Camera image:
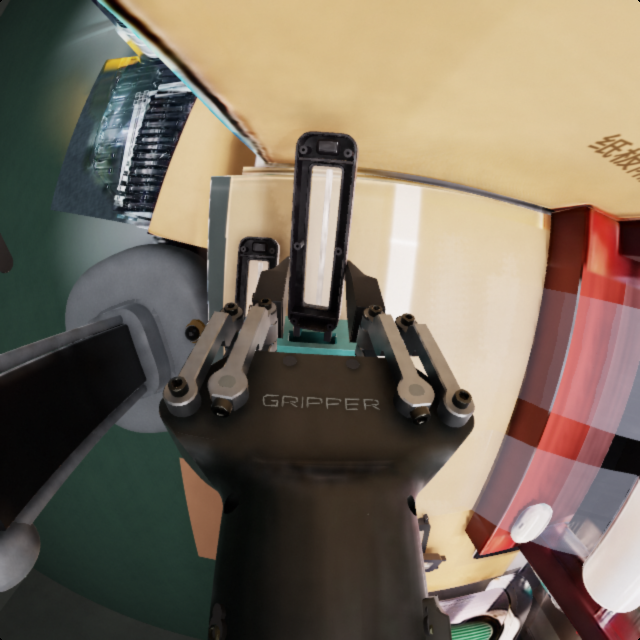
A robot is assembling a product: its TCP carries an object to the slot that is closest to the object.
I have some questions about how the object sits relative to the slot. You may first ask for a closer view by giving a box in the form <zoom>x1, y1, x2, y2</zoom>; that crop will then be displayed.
<zoom>190, 190, 420, 420</zoom>
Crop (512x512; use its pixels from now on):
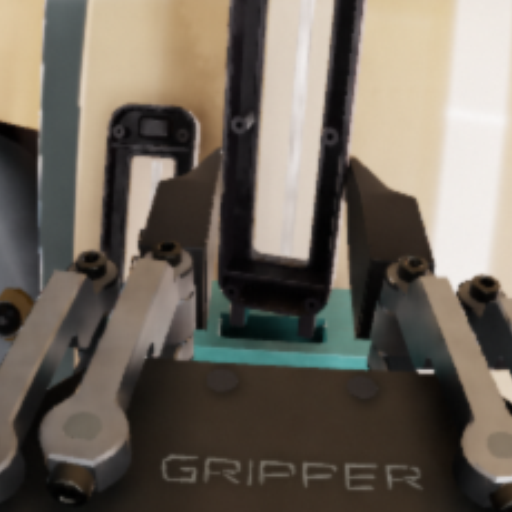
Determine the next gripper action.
Twist the object 11° counterclockwise, as seen from its rear end. Move the object 5.2 mm away from the camera. Then slide it straight in.
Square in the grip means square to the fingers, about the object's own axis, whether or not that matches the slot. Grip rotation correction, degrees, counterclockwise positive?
+12°
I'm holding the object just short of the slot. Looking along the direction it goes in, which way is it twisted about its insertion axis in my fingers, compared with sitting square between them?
Clockwise
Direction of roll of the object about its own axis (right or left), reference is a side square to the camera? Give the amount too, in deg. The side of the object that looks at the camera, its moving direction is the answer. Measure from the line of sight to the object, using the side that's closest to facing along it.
Left, 9°
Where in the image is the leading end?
(273, 325)
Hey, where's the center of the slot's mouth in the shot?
(272, 328)
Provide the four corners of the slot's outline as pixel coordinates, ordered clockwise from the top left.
(220, 312), (325, 319), (327, 344), (217, 337)
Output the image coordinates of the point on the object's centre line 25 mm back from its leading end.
(279, 248)
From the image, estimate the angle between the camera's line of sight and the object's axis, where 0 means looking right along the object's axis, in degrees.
57°
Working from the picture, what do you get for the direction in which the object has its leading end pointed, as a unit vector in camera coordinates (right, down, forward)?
[-0.08, 0.86, 0.50]
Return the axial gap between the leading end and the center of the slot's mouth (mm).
4.5 mm
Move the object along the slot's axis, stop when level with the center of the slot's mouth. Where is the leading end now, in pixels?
(272, 337)
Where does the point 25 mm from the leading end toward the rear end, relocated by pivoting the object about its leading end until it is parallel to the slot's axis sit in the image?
(278, 248)
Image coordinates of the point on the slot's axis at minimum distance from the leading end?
(273, 315)
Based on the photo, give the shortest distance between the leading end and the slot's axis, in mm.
5.2 mm
